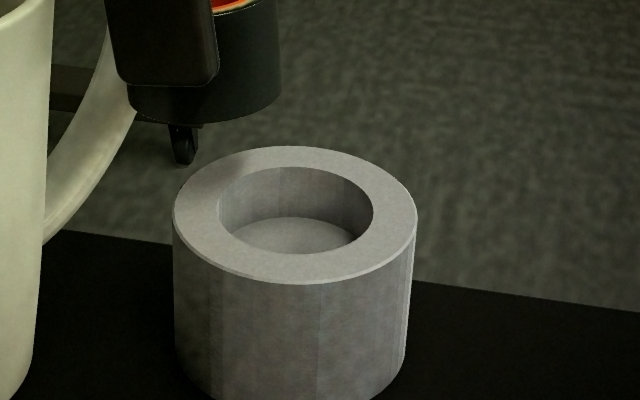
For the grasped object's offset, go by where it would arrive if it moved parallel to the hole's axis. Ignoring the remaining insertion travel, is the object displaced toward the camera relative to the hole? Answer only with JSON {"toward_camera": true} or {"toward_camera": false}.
{"toward_camera": false}

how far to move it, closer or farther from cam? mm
closer, 11.1 mm

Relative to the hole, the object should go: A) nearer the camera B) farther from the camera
A

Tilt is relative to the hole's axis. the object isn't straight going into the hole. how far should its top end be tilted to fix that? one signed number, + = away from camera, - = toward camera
-5.1°

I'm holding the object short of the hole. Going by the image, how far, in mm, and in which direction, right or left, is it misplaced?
21.3 mm, left

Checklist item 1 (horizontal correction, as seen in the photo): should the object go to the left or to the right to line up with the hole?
Right

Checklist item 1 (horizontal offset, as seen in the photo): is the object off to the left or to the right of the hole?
Left

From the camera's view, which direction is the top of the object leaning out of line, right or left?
Left
